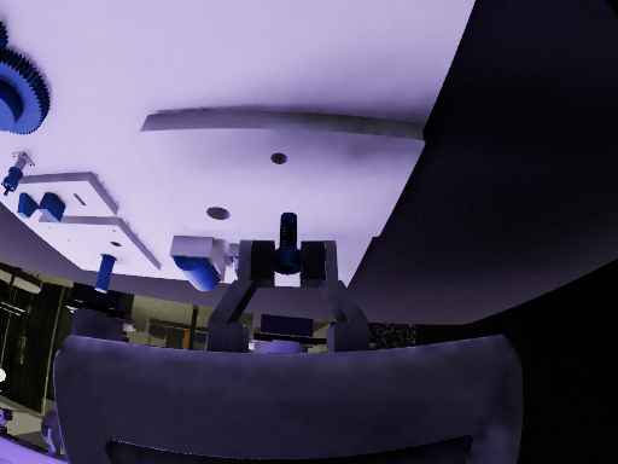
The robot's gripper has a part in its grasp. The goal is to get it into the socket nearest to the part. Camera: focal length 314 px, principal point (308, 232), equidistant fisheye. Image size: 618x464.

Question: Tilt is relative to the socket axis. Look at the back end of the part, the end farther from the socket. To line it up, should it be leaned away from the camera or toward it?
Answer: Away

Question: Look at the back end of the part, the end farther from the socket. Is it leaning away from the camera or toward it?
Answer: Toward it
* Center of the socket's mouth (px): (279, 158)
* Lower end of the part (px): (288, 216)
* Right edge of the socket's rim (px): (287, 159)
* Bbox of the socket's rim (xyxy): [271, 153, 287, 164]
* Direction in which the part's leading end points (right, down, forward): [-0.01, -0.83, 0.55]
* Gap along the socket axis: 3.41 cm
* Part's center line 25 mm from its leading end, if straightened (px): (286, 265)
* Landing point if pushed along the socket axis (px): (292, 162)
